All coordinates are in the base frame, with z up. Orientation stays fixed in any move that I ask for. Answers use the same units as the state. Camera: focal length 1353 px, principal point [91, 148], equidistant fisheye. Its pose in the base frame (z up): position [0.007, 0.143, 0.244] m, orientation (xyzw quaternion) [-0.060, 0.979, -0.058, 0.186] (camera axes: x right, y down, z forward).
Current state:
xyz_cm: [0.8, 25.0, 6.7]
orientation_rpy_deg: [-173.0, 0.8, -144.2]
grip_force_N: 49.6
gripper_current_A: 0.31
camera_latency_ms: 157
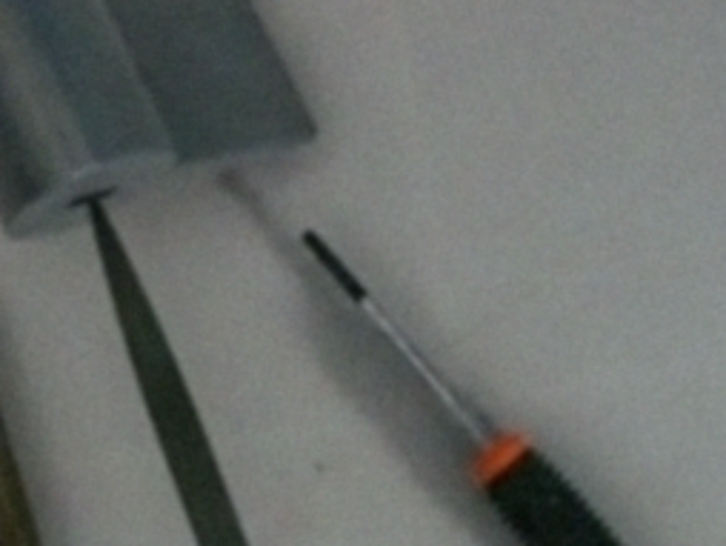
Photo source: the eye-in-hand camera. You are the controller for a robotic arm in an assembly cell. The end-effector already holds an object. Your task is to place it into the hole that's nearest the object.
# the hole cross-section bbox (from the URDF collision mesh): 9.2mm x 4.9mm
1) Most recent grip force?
49.6 N
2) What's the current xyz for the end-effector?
[0.8, 25.0, 6.7]
